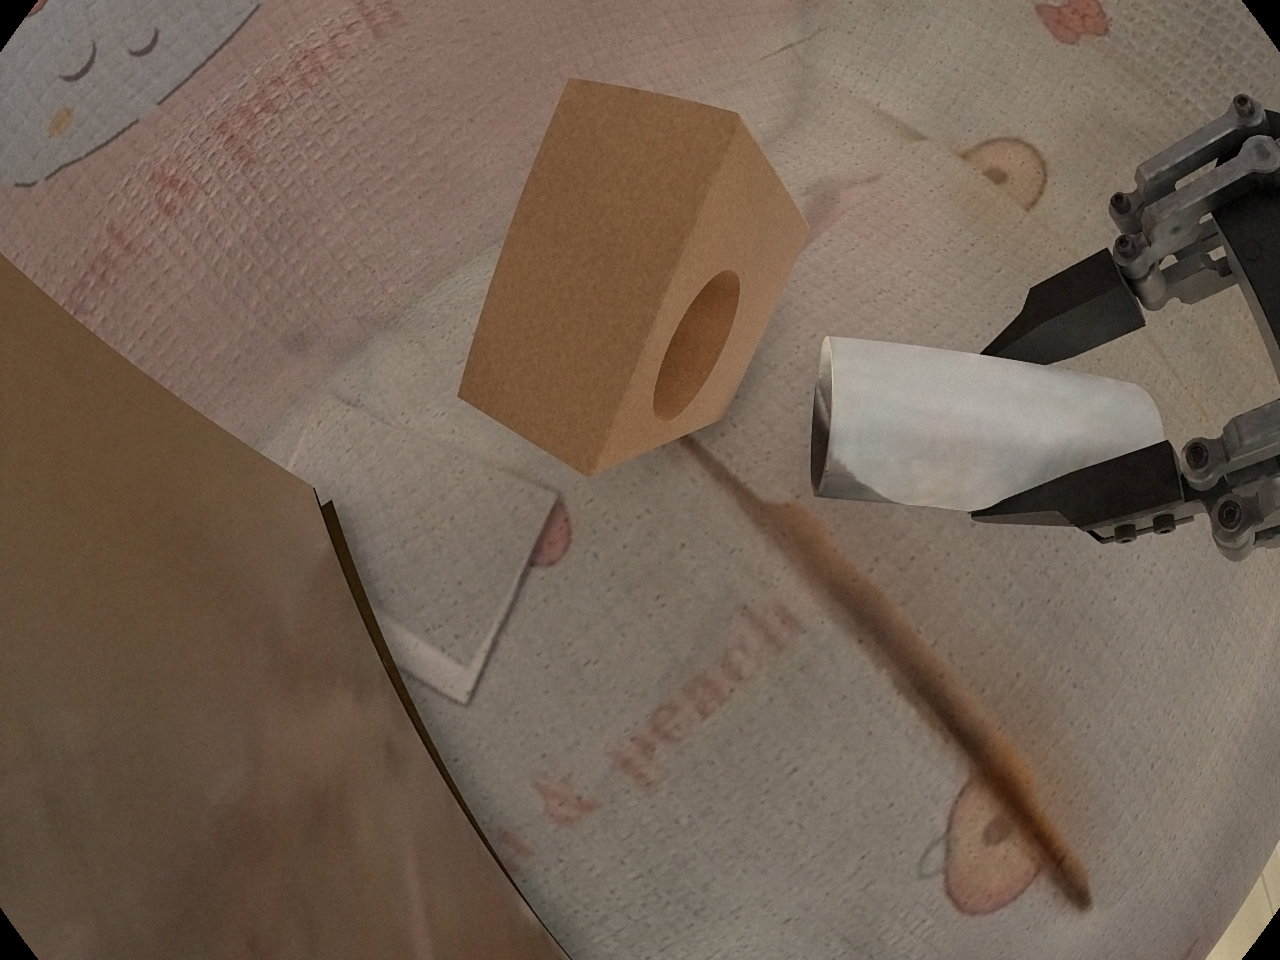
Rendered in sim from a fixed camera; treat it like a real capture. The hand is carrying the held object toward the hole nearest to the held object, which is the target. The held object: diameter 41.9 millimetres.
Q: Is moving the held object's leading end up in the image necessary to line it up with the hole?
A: Yes

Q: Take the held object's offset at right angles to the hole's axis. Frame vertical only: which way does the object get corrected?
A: Toward the top

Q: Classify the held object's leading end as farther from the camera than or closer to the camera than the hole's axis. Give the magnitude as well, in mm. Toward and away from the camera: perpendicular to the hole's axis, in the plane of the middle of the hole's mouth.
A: Farther, 6 mm

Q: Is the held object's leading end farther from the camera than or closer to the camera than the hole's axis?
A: Farther

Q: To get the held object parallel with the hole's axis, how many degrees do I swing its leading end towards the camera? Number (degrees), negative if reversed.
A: -9.7

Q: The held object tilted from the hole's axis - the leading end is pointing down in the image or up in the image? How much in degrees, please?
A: Down, 23.2°

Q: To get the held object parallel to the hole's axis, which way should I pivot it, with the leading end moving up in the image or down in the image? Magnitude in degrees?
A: Up, 23.2°

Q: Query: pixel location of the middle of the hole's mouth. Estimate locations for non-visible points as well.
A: [699, 347]

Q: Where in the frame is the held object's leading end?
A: [820, 416]

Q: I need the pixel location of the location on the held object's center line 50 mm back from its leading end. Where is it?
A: [993, 435]

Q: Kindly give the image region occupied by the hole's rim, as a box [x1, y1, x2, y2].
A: [653, 269, 739, 422]

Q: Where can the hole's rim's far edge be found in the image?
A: [718, 357]

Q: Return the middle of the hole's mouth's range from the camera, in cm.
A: 14.1 cm

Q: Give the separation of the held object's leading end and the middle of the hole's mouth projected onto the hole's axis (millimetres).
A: 36 mm

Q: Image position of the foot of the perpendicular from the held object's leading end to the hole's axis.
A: [822, 410]

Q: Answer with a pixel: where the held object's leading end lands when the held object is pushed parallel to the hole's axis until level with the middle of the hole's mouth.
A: [702, 355]
